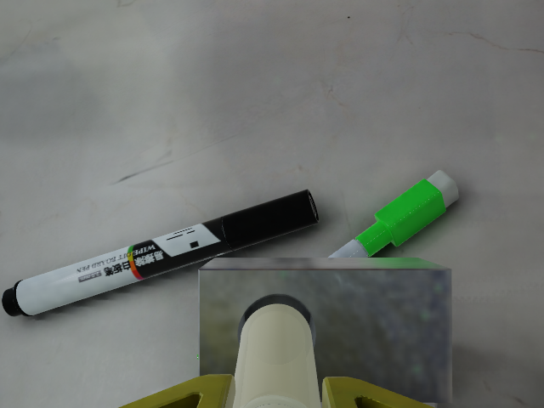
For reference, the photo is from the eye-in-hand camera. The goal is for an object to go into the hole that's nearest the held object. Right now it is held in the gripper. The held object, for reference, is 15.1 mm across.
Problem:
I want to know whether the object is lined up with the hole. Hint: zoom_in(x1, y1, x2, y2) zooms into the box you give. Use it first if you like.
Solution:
zoom_in(210, 228, 390, 408)
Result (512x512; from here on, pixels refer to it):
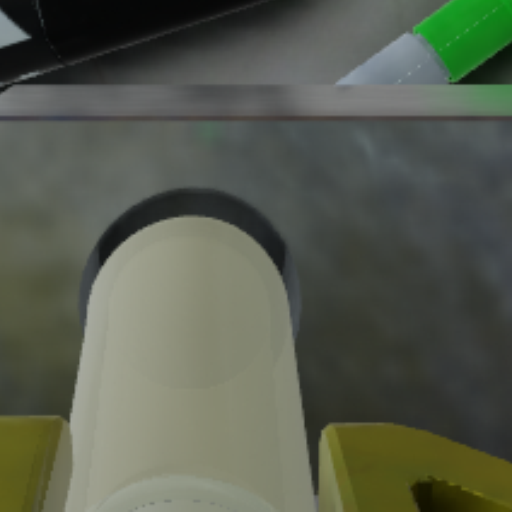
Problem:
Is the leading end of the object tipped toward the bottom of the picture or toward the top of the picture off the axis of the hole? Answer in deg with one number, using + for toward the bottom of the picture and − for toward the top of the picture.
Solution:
-10
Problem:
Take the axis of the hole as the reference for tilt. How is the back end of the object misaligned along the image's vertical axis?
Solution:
Tilted down
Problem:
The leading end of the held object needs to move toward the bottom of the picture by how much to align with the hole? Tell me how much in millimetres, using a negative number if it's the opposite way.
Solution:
-0.1
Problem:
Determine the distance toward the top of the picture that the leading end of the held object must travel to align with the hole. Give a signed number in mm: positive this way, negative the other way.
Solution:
0.1
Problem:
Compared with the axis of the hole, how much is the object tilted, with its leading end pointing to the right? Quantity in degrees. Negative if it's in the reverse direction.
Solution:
0
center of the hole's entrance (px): (190, 300)
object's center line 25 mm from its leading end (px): (186, 469)
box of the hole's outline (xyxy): [78, 187, 300, 410]
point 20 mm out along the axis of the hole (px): (188, 363)
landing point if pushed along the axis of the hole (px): (189, 301)
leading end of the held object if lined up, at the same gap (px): (190, 311)
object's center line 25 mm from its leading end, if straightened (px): (185, 401)
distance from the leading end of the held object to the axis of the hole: 0.2 mm
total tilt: 10°
